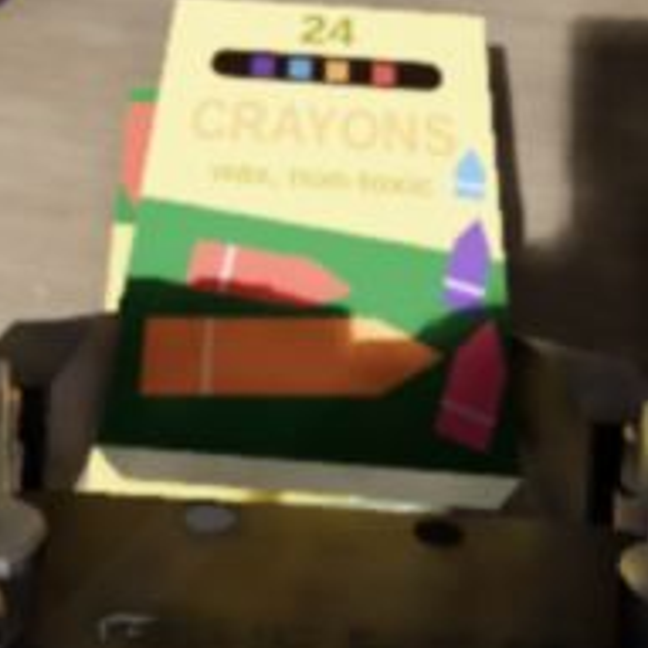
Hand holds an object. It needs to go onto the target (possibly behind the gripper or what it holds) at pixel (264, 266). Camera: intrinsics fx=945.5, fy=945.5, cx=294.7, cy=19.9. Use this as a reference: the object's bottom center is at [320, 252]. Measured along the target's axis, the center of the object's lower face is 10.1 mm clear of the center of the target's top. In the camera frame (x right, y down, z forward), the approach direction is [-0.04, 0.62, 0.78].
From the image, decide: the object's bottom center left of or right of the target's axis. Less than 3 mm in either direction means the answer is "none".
Right
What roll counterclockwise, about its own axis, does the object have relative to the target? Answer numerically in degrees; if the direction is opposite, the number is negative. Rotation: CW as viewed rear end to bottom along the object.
-5
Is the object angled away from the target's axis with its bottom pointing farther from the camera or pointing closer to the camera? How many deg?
1° closer
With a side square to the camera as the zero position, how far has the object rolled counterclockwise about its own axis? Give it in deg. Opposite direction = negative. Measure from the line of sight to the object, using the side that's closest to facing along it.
+3
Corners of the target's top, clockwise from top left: [127, 86], [399, 87], [444, 501], [82, 506]
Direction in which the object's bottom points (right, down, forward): [-0.03, 0.64, 0.77]
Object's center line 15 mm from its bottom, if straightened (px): [324, 219]
